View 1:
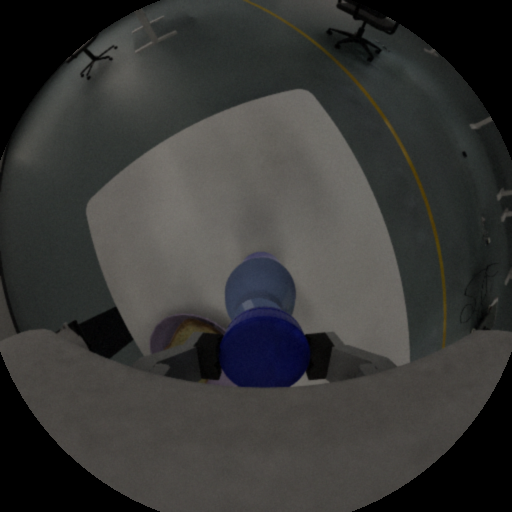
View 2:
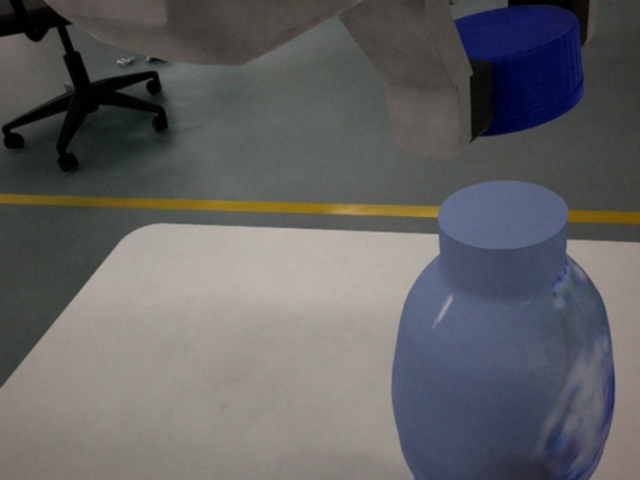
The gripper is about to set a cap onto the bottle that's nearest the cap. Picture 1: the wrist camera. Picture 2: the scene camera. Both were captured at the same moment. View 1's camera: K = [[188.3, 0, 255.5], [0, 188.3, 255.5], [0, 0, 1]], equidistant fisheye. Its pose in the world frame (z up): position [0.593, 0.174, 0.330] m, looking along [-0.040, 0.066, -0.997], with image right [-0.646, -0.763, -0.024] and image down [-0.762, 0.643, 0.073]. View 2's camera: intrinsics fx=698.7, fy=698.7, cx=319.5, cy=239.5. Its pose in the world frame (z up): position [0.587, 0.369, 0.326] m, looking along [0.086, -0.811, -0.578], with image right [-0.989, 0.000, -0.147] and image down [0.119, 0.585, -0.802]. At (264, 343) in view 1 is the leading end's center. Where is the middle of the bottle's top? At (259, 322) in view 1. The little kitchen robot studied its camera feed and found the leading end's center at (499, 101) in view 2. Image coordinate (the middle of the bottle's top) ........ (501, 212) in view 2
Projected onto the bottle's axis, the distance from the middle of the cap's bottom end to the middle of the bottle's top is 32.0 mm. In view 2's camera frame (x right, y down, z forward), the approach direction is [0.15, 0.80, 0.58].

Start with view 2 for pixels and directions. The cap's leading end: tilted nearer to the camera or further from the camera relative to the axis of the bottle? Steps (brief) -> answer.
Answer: Leading end at (499, 101)
10 mm back along its center line: (494, 63)
If it were straight, that would be at (499, 63)
The difference has a component of 0.8 px further from the camera
At about 1.63 px/mm, that's 0.8 / 1.63 = 0.5 mm
Its tail end leans asin(0.5 / 10) = 3° that way, so its leading end points nearer to the camera
Answer: nearer
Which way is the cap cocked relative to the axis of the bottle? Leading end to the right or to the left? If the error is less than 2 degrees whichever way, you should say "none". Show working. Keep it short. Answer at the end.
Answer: Leading end at (499, 101)
10 mm back along its center line: (494, 63)
If it were straight, that would be at (499, 63)
The difference has a component of 5.2 px to the left
At about 4.22 px/mm, that's 5.2 / 4.22 = 1.2 mm
Its tail end leans asin(1.2 / 10) = 7° that way, so its leading end points to the right
Answer: right
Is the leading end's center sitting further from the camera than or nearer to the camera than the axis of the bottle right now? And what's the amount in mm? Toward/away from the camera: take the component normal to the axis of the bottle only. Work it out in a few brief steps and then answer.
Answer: View 2: leading end at (499, 101), bottle at (501, 212)
View 1: leading end at (264, 343), bottle at (259, 322)
Let g be the gap along the axis, d the offset away from view 2's camera, and s the offset to the right in view 2
s ≈ -0.6 mm
In view 2 it looks 28.0 mm out along the axis: 0.82 g + 0.57 d = 28.0
In view 1 it looks 2.3 mm across the axis (right is positive): 0.88 d + 0.48 s = 2.3
Solving: g = 32.1 mm, d = 2.9 mm
Answer: further, 2.9 mm
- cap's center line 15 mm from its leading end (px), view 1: (264, 356)
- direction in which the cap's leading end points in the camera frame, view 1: [0.04, 0.06, 1.00]
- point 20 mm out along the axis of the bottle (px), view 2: (501, 148)
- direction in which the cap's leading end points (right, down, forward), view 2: [0.25, 0.82, 0.51]
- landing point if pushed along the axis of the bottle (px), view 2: (499, 206)
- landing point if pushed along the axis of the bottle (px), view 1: (263, 319)
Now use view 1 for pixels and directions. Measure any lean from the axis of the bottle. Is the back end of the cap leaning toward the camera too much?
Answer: Yes
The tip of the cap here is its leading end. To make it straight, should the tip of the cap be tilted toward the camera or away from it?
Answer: The tip should be tilted 8° toward the camera.
